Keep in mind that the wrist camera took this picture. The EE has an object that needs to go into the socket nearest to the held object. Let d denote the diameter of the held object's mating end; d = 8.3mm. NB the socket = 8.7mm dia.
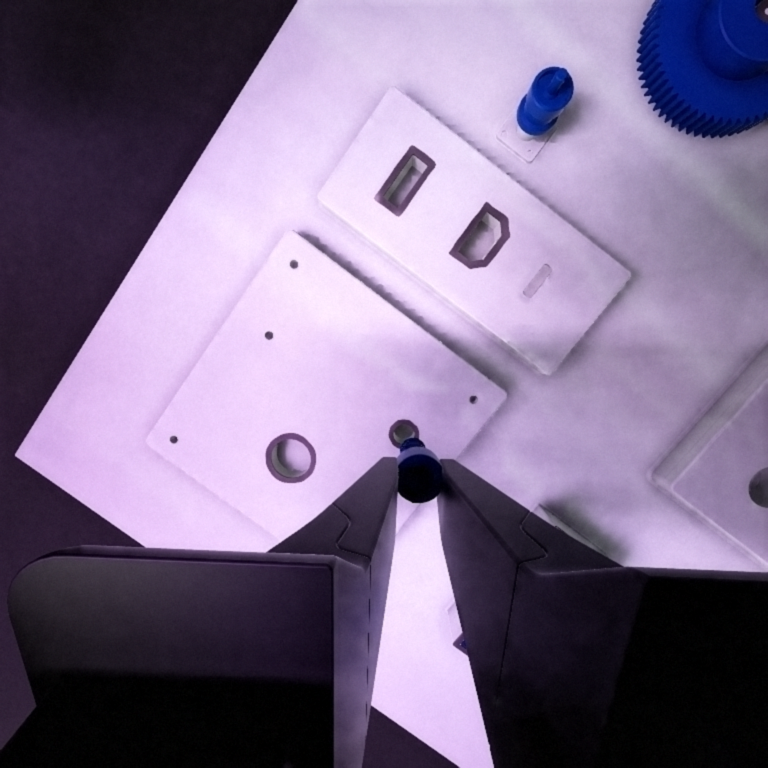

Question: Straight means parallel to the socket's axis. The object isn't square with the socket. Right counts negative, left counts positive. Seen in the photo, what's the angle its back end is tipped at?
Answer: -2°
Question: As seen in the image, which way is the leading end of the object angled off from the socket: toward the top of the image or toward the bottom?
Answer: bottom
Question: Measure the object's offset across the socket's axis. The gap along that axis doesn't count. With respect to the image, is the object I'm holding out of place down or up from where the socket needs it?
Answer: up
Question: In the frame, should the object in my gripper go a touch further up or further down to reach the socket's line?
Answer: down
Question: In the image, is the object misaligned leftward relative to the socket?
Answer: No
